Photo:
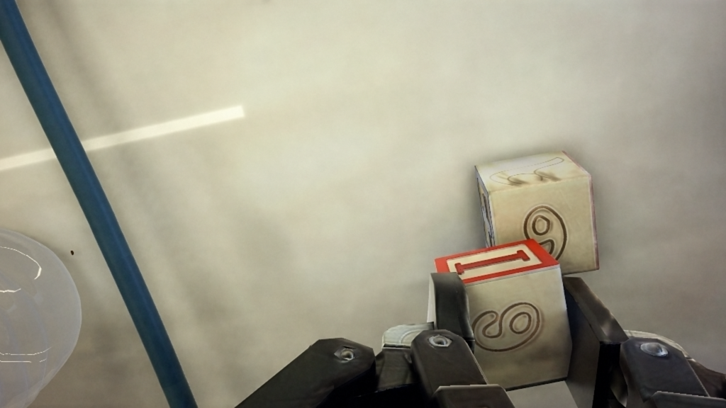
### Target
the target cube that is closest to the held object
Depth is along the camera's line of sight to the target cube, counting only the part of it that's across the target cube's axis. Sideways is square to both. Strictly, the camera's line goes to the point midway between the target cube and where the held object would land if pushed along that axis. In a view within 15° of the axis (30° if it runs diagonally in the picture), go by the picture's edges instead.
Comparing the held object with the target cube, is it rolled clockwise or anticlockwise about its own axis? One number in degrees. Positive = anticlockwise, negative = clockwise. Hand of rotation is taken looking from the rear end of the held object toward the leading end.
2

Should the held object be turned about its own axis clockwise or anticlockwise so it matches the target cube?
Clockwise

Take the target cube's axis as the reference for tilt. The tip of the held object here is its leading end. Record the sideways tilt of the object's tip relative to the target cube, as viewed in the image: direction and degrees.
Left, 4°

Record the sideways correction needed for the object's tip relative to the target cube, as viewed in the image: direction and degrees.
Right, 4°

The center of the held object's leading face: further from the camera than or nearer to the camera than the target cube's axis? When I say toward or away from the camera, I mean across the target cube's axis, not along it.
Further

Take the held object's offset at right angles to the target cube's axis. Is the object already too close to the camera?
No

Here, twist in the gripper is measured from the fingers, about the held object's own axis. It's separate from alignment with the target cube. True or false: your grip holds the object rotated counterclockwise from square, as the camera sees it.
True

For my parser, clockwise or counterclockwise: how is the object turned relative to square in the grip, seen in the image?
counterclockwise

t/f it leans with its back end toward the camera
true

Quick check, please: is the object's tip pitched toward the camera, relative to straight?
No
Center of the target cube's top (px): [544, 232]
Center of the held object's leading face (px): [491, 297]
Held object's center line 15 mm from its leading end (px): [501, 314]
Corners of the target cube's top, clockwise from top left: [487, 191], [593, 174], [600, 271], [499, 286]
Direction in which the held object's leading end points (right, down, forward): [0.04, -0.16, 0.99]
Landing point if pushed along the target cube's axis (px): [489, 288]
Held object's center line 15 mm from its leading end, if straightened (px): [500, 321]
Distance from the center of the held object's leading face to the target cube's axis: 24.1 mm
